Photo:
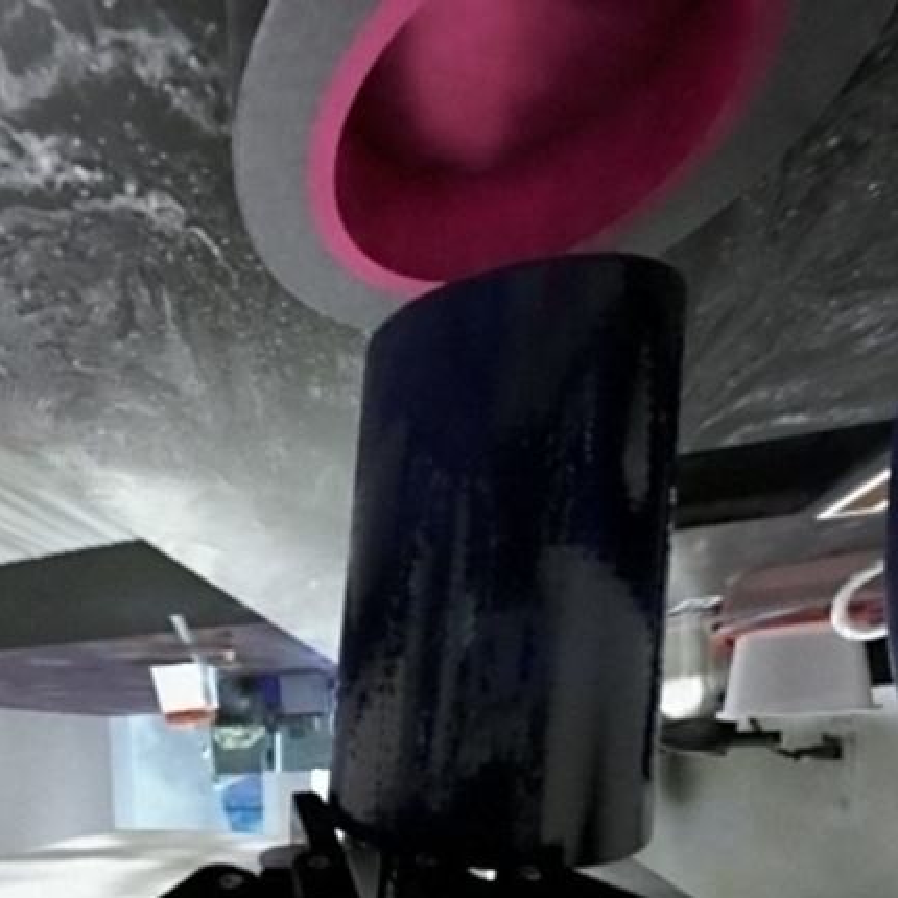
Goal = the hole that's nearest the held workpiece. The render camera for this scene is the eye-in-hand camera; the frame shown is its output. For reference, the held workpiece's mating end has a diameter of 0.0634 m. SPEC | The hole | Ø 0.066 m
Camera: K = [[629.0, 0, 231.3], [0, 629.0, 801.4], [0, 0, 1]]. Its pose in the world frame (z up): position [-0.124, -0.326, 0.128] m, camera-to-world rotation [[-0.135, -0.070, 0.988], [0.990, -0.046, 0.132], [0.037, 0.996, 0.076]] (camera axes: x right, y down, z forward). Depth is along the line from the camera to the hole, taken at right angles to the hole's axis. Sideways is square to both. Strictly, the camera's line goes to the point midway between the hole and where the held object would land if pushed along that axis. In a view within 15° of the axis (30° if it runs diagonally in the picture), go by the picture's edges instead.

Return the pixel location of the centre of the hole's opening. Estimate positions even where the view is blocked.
(518, 146)
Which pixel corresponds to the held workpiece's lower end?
(513, 325)
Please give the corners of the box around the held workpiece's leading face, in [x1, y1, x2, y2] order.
[367, 245, 687, 376]
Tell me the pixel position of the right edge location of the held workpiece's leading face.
(684, 291)
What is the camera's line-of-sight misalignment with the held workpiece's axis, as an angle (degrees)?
72
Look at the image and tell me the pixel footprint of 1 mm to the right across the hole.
6.5
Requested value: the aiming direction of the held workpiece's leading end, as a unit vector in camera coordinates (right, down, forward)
[-0.04, -0.96, -0.29]
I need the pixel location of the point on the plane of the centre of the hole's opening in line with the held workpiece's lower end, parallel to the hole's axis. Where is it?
(513, 217)
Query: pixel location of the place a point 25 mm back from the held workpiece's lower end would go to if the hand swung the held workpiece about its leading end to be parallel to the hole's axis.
(513, 450)
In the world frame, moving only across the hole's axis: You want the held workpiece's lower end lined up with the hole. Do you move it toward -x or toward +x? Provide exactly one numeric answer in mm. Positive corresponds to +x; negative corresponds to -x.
-14.6
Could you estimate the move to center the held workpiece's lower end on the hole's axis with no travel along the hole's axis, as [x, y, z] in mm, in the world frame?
[-14.6, -8.0, 0.0]
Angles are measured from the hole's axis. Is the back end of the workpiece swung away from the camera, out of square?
Yes
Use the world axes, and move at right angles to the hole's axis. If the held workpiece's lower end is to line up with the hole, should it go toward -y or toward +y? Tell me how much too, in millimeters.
8.0 mm -y
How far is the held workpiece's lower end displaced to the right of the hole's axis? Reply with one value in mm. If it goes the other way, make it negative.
-0.9
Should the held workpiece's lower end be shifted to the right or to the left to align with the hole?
right
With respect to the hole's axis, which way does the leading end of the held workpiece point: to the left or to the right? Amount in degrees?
5° right
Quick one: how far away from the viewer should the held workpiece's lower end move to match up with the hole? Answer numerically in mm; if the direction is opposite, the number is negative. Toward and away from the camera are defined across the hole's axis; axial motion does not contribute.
-16.6
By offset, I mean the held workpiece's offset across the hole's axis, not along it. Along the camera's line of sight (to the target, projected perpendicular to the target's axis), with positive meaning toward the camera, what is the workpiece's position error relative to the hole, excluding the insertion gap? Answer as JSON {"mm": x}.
{"mm": -16.6}
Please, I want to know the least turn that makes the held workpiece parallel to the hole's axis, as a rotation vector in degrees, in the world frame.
[2, -12, 0]
